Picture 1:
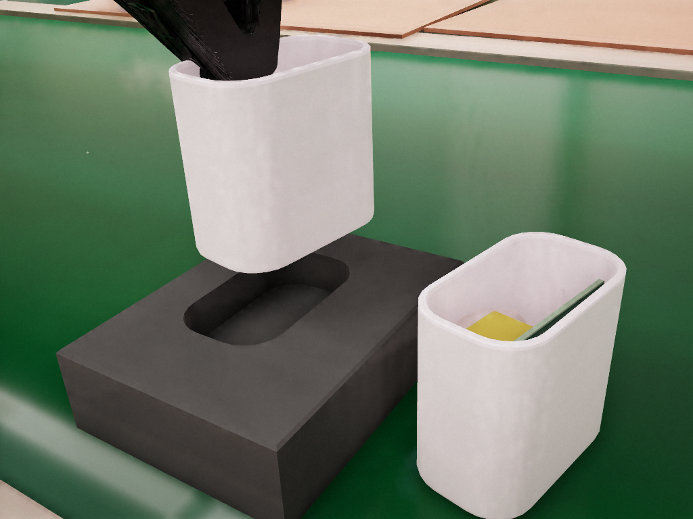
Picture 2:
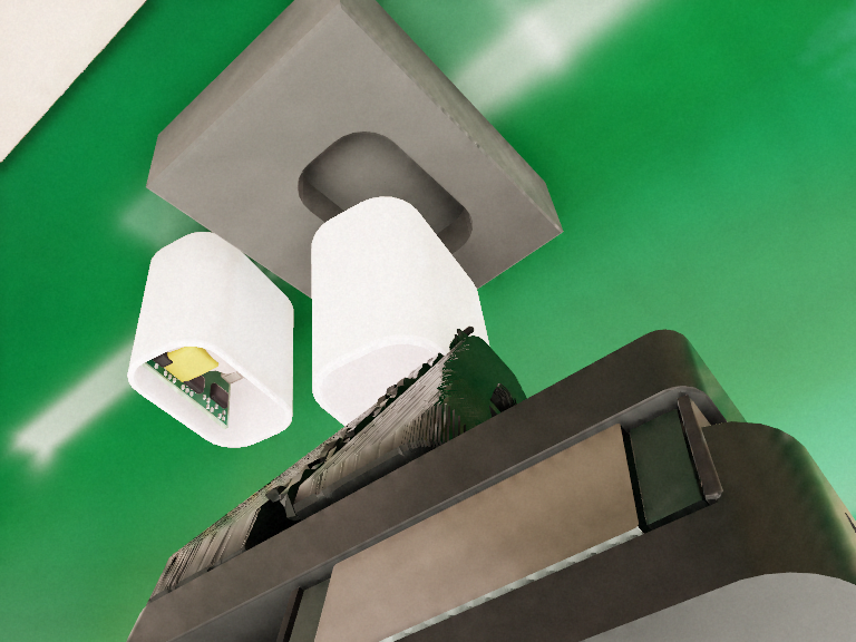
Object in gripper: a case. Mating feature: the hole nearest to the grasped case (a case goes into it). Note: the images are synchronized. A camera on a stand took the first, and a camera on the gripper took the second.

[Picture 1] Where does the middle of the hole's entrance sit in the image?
x=270, y=292
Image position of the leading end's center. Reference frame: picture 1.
x=288, y=230
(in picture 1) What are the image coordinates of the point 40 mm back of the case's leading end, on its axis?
x=274, y=65
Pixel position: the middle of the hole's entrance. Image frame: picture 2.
x=388, y=209
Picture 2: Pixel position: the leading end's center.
x=398, y=271
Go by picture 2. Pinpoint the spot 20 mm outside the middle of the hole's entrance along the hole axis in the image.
x=395, y=264
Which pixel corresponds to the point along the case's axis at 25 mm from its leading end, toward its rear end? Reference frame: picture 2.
x=407, y=350
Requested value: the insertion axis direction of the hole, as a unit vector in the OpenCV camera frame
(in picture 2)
[-0.11, -0.72, 0.69]
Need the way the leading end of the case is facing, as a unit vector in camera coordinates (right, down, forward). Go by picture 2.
[-0.11, -0.72, 0.69]
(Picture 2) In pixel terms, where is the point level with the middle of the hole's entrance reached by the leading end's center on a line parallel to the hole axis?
x=392, y=228
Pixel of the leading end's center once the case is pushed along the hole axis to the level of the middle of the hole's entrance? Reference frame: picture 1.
x=293, y=286
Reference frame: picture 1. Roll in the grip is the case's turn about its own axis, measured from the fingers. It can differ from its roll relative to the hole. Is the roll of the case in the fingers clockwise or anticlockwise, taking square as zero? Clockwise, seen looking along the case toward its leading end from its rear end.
clockwise
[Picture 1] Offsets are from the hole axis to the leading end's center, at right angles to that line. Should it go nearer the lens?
Yes
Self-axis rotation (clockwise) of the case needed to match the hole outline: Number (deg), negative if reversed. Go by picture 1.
-10
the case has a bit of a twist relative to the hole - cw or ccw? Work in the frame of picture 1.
cw
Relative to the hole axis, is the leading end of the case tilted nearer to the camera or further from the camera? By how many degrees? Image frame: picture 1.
0°
